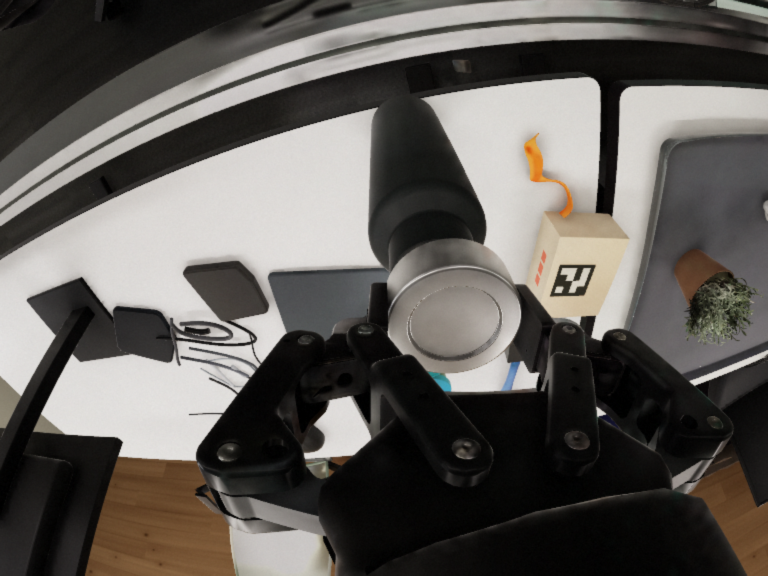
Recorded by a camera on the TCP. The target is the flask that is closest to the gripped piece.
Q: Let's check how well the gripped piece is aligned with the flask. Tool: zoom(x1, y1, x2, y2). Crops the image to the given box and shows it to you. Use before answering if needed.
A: zoom(320, 110, 590, 380)
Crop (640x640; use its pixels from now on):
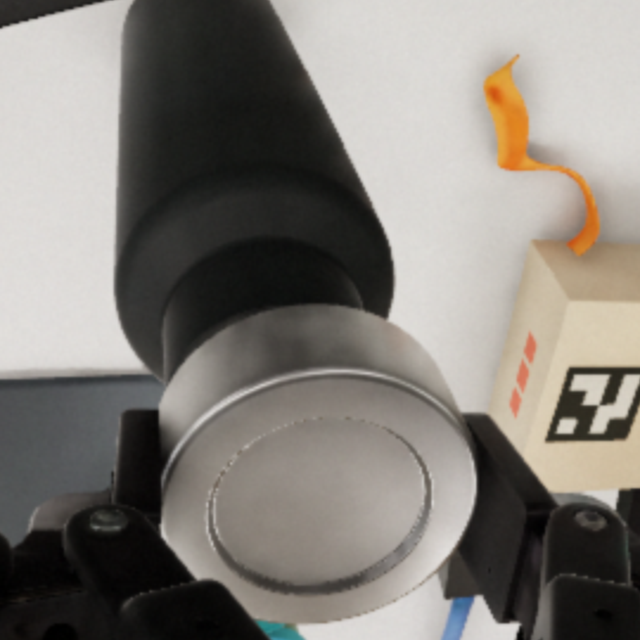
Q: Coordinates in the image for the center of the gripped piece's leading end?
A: (304, 438)
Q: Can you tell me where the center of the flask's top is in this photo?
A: (277, 399)
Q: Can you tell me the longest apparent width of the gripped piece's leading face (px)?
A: 300 px
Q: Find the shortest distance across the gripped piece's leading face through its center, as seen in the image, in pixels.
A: 244 px
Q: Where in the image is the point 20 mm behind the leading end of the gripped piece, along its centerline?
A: (319, 506)
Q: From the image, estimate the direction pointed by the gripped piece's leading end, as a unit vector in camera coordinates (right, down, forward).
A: [0.00, -0.56, 0.83]
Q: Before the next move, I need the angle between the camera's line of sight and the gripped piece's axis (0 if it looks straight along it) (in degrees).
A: 36°
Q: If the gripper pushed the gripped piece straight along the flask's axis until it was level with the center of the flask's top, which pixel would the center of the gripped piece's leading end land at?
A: (285, 351)
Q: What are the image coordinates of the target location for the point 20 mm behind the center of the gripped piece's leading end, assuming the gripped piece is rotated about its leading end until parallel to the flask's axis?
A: (320, 516)
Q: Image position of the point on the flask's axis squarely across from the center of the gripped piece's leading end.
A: (293, 487)
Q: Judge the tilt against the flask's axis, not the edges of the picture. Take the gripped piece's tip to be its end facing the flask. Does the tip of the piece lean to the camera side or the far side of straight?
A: It leans to the far side, by 7°.
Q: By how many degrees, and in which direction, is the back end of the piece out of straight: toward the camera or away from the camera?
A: 7°, toward the camera
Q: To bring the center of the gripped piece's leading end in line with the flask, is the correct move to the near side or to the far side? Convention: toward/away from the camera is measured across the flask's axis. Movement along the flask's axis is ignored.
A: Far side
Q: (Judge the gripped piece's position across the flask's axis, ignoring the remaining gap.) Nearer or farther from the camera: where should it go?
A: farther
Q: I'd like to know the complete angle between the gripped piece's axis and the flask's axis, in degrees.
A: 7°
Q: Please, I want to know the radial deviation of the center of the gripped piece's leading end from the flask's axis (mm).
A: 13.0 mm
